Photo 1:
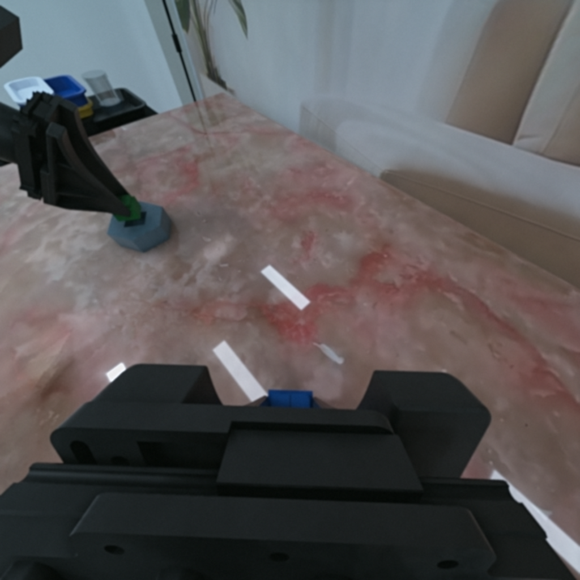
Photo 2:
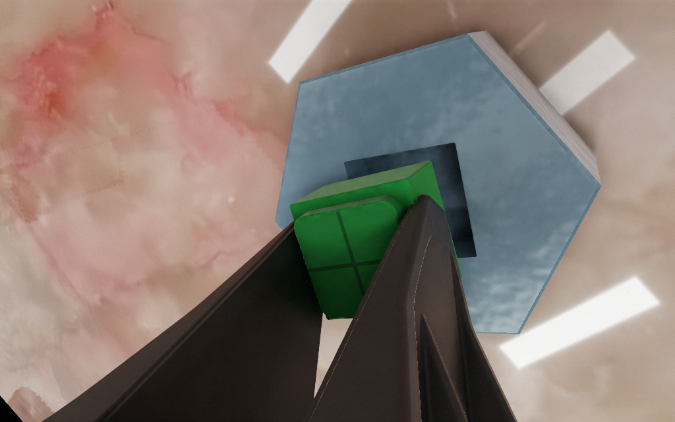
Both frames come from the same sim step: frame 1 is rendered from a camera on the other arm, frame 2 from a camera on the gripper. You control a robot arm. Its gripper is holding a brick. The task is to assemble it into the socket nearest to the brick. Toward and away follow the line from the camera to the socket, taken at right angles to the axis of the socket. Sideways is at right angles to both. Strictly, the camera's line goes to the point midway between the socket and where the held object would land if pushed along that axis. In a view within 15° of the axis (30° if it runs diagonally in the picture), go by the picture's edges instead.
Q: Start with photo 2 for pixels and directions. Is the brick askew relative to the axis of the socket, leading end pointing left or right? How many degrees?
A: Right, 1°
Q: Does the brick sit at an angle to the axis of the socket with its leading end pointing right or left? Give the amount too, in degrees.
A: Right, 1°
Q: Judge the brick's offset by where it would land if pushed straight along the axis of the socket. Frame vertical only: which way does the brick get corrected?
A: Toward the top
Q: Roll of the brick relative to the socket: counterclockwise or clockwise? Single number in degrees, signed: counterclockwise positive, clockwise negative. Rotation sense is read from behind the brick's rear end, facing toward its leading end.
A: 4
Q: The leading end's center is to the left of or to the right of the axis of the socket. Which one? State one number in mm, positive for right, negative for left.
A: -1.9
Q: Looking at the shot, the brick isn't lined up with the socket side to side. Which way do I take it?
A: Right
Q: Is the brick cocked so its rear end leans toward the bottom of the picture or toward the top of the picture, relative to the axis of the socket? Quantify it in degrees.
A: Up, 3°
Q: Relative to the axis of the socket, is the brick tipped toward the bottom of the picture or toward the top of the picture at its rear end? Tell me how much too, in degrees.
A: Up, 3°
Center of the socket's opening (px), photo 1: (135, 219)
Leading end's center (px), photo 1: (130, 213)
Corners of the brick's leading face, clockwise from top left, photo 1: (120, 208), (141, 205), (140, 218), (118, 221)
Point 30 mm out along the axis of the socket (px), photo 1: (122, 204)
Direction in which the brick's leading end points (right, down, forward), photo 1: [-0.05, 0.49, 0.87]
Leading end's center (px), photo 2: (390, 229)
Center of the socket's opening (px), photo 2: (408, 208)
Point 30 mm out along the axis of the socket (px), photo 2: (370, 253)
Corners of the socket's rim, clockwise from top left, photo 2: (343, 161), (455, 142), (477, 256), (369, 262)
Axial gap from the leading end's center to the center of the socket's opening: 9.7 mm
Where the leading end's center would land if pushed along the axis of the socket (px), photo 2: (401, 216)
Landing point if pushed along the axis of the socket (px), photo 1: (134, 218)
